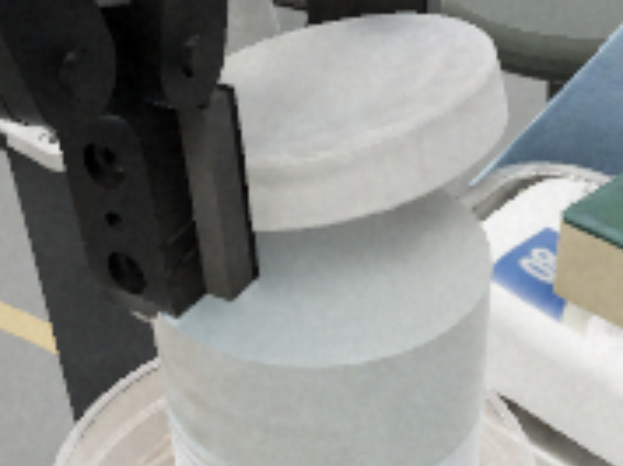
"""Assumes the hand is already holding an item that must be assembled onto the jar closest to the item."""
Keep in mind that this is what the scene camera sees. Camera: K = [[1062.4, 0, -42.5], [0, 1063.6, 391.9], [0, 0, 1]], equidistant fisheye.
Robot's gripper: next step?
Swing the item's rear end 10.7° right and 5.7° towards the camera, pivoting on its bottom. Move the item 0.0035 m left and 0.0176 m towards the camera. Then push it straight on.
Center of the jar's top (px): (317, 251)
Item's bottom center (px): (334, 142)
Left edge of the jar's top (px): (143, 259)
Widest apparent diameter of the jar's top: 348 px
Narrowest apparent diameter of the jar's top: 200 px
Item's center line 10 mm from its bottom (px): (316, 79)
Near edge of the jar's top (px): (320, 367)
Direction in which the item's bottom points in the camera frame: [0.39, 0.79, 0.47]
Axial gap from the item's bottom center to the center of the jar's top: 0.0070 m
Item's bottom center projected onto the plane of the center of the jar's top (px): (337, 183)
